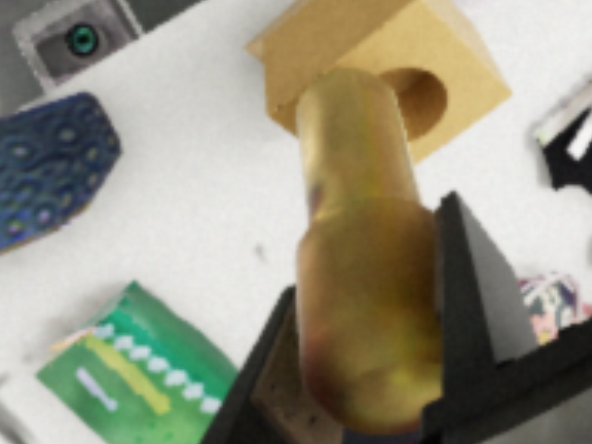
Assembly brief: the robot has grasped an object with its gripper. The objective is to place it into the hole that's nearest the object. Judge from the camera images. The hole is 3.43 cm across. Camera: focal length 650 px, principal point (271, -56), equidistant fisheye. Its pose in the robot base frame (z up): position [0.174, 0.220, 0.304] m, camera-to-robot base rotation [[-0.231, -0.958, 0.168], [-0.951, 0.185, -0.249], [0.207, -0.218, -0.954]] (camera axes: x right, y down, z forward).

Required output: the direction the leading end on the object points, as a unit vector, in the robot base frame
[0.40, -0.31, -0.86]
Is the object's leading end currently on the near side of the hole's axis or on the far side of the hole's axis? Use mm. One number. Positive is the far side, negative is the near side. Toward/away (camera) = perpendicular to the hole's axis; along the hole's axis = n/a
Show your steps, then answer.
Leading end at (346, 110), hole at (399, 108)
Gap along the axis ≈ 5.5 mm
Pushed straight in, it lands at (344, 100)
Its miss has a component of 21.9 px to the near side
Scale that way ≈ 2.23 px/mm
Offset = 21.9 / 2.23 = 9.8 mm
Answer: -9.8
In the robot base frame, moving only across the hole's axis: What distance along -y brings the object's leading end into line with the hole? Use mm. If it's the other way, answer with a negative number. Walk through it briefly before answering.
Move right ≈ 17.4 mm, along [0.02, -0.94, 0.34]
Move to the far side ≈ 9.8 mm, along [-0.83, -0.21, -0.52]
y: 17.4 × -0.94 + 9.8 × -0.21 = -18.4 mm
Answer: 18.4
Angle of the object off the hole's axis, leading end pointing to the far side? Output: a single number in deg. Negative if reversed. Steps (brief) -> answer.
If it were straight, the object would be seen about 40° from end-on
It's seen about 30° from end-on
Its back end leans 40 - 30 = 10° to the near side, so its leading end points to the far side
Answer: 10
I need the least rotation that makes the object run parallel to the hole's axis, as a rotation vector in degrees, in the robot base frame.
[0, -10, 4]
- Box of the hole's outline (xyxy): [349, 67, 447, 144]
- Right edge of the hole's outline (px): (447, 94)
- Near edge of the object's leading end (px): (334, 68)
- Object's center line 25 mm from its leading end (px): (353, 151)
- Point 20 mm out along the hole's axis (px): (411, 146)
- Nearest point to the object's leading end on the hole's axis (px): (402, 118)
